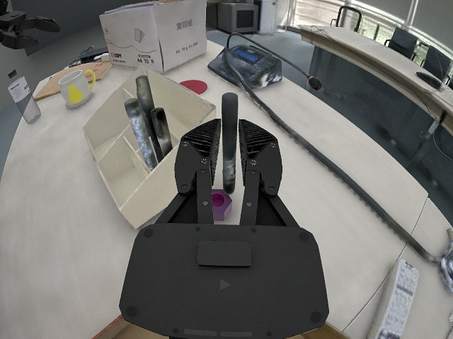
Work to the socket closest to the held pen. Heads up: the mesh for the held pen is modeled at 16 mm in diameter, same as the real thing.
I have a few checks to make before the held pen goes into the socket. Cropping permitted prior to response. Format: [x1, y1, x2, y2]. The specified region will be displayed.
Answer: [190, 150, 290, 250]
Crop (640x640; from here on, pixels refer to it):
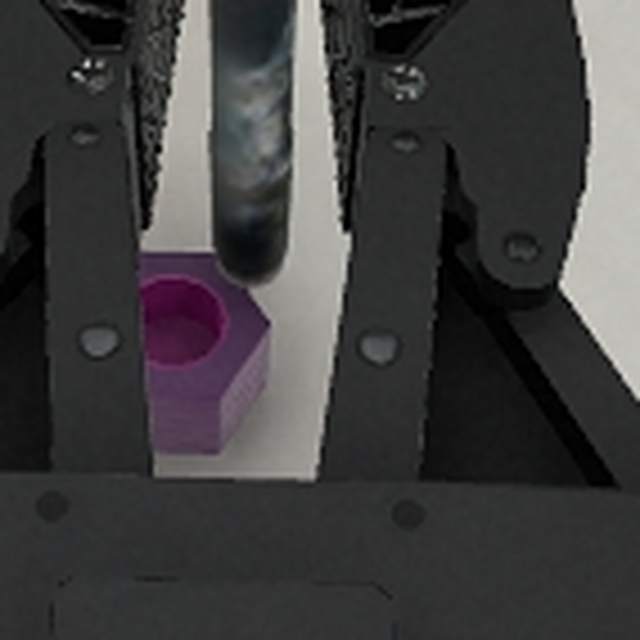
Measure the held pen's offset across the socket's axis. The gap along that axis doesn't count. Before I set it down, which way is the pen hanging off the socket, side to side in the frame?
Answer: Right
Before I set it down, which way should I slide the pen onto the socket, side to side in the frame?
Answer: Left
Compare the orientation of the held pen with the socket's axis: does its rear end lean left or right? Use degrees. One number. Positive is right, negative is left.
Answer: -1.2
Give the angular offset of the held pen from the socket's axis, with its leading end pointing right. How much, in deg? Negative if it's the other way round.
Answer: 1.2
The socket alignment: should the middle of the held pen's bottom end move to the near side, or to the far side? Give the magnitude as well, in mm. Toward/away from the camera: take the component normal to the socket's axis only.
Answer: 11.7 mm to the near side
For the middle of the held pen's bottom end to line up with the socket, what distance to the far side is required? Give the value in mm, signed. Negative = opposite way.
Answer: -11.7
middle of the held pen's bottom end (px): (250, 262)
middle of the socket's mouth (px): (172, 321)
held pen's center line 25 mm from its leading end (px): (251, 190)
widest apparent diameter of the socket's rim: 101 px
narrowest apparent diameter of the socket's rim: 86 px
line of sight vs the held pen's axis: 33.9°
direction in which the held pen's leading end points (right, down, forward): [0.00, 0.64, 0.77]
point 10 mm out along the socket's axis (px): (171, 295)
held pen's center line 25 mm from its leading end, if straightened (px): (253, 190)
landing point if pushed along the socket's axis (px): (249, 275)
